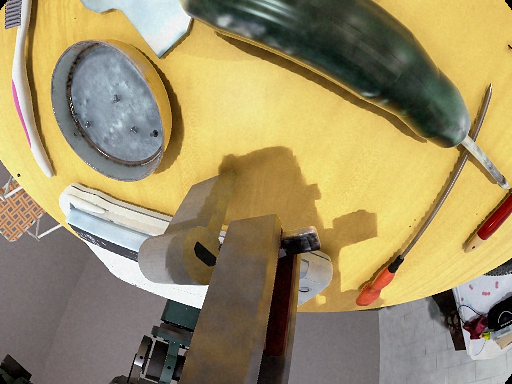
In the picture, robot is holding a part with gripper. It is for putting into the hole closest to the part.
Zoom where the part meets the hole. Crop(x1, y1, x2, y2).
crop(150, 190, 320, 360)
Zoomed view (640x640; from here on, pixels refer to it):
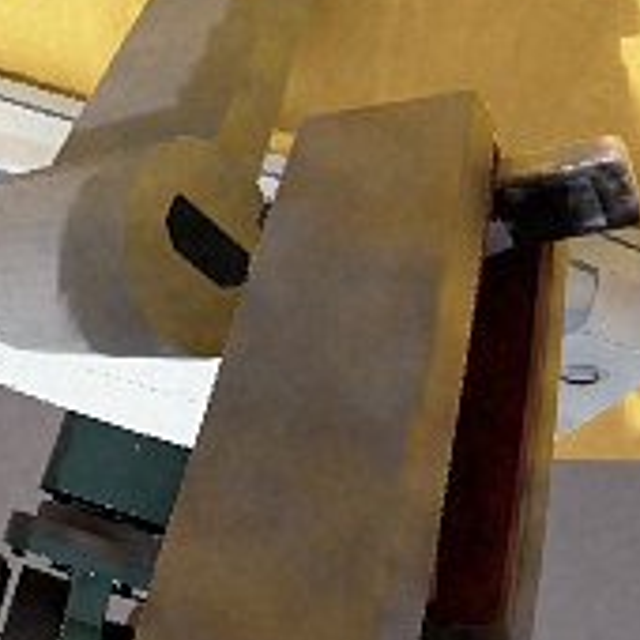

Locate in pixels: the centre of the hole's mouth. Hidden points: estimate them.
(207, 247)

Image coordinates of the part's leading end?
(281, 242)

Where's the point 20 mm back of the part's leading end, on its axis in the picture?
(456, 216)

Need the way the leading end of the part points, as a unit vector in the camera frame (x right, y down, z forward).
[-0.90, 0.25, 0.37]

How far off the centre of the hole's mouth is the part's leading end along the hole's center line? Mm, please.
6.7 mm

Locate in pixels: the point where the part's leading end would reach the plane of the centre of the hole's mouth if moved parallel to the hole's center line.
(234, 247)

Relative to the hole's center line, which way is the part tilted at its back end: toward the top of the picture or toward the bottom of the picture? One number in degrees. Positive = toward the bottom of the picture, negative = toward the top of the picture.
-0.3

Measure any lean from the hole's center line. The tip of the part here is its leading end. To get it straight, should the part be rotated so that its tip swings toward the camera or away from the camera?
Away from the camera

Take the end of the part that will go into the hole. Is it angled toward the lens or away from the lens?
Toward the lens

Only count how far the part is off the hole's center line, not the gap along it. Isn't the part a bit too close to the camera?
No

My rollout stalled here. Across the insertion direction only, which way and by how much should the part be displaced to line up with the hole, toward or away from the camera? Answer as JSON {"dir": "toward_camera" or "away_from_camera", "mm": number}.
{"dir": "toward_camera", "mm": 4.3}

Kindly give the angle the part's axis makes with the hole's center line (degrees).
5.2
